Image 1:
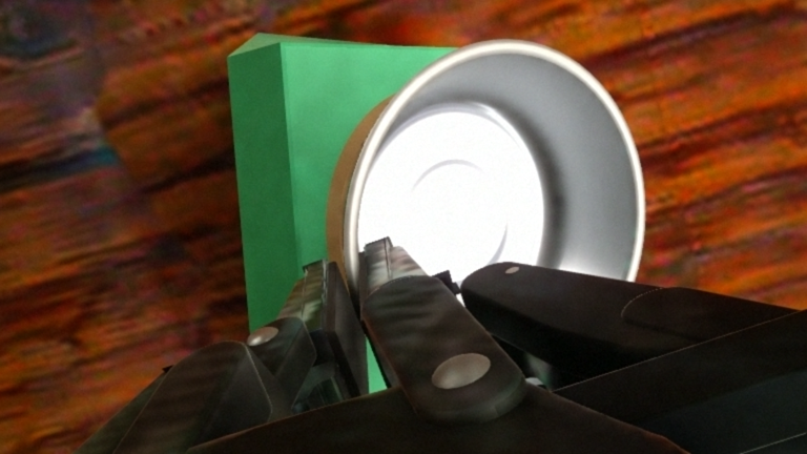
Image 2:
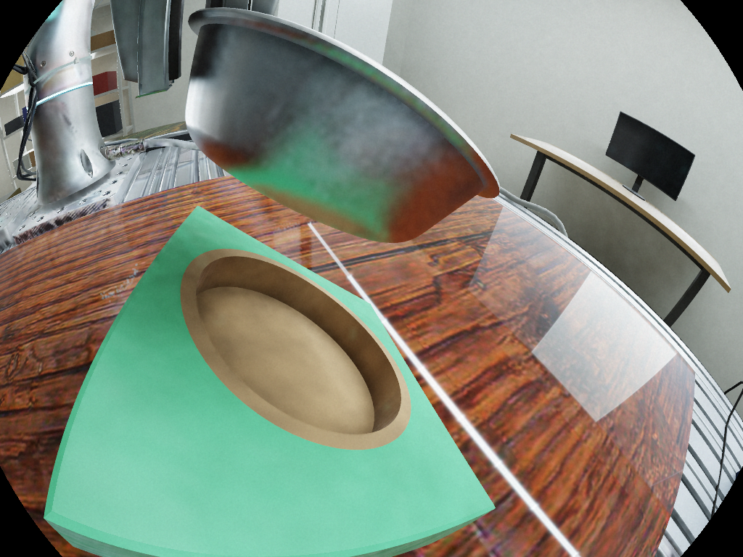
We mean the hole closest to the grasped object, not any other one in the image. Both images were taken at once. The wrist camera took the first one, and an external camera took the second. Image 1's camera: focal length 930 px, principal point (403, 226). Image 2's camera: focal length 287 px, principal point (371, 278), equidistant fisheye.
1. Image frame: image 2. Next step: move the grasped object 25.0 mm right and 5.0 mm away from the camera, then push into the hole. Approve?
No. Swing the grasped object's rear end 6° right and 8° away from the camera, pivoting on its leading end. Then make that move, and push it straight in.

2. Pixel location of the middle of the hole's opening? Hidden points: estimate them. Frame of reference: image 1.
(442, 225)

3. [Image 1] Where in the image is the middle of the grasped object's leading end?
(452, 219)

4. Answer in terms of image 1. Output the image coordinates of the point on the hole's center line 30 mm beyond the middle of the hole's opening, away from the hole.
(524, 226)

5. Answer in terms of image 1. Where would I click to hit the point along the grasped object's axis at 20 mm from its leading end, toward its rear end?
(506, 228)

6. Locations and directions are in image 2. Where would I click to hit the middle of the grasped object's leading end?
(298, 180)

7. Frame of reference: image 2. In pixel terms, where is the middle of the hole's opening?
(309, 330)

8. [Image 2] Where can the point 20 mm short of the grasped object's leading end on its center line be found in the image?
(343, 106)

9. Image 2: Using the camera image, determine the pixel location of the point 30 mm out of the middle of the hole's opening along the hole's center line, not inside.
(375, 247)

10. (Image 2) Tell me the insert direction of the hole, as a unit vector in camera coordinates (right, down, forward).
[-0.62, 0.76, 0.20]

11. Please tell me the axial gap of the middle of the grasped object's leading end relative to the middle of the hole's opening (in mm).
32.1 mm

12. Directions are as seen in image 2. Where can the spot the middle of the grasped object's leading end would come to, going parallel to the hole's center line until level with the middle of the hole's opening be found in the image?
(230, 285)

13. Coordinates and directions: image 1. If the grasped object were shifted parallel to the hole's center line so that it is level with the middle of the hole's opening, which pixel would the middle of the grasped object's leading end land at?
(366, 219)

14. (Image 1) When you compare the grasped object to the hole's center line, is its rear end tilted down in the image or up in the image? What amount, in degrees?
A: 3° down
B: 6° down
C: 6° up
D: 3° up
B

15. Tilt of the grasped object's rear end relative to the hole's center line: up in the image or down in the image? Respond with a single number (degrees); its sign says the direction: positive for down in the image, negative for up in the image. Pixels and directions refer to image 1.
6
